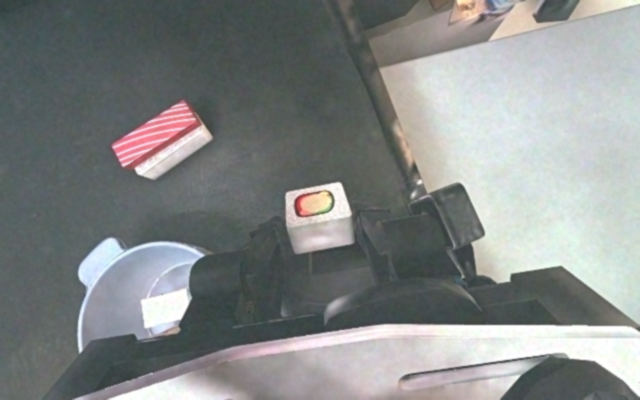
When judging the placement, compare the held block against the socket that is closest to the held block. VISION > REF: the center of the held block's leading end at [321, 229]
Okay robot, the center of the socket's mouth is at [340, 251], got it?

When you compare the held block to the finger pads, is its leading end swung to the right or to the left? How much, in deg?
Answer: 0°
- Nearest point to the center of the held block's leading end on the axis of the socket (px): [337, 230]
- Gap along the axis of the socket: 15.6 mm
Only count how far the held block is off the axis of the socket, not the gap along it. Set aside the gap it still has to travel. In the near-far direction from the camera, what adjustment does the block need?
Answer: Move it nearer the camera.
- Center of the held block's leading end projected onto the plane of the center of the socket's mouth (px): [325, 249]
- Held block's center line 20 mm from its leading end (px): [316, 204]
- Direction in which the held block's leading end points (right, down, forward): [0.16, 0.81, 0.57]
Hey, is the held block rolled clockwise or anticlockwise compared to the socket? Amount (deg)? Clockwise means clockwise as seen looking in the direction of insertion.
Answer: Anticlockwise, 2°
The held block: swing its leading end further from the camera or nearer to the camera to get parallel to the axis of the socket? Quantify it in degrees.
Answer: Nearer, 14°
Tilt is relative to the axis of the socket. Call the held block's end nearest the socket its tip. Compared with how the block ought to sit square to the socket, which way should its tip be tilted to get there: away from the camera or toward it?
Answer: Toward it
